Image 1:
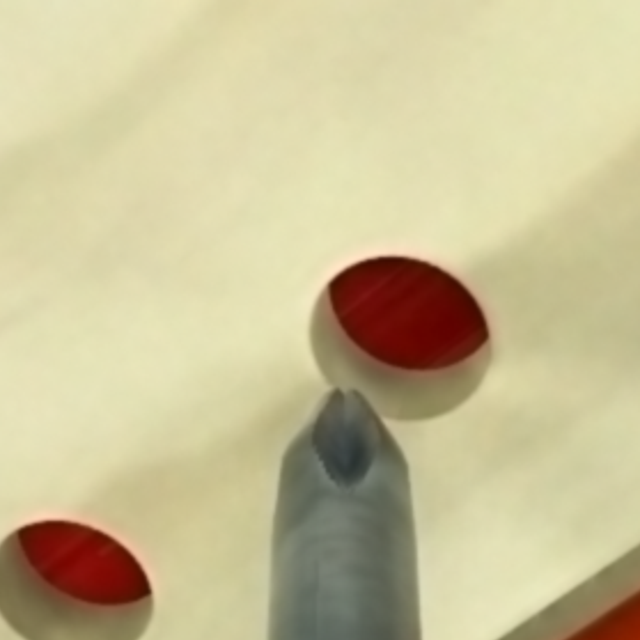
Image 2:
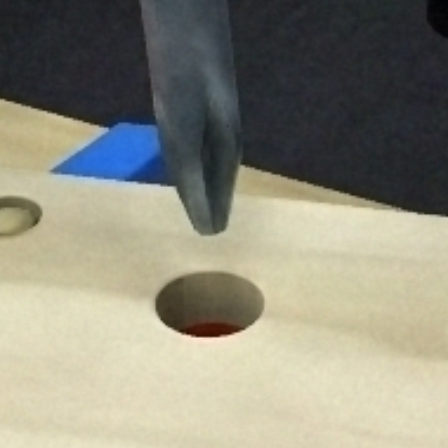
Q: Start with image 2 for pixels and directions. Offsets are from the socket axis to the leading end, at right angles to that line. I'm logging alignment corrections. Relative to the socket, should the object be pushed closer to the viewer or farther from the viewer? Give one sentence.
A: It should be pushed farther from the viewer.

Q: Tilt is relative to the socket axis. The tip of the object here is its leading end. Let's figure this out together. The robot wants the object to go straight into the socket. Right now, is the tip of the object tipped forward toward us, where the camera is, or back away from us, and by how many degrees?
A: Forward toward us, 8 degrees.

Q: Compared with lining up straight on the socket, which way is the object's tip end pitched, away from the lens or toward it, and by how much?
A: Toward the lens, 8°

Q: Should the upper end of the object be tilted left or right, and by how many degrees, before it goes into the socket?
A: Right, 4 degrees

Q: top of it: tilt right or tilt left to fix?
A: right
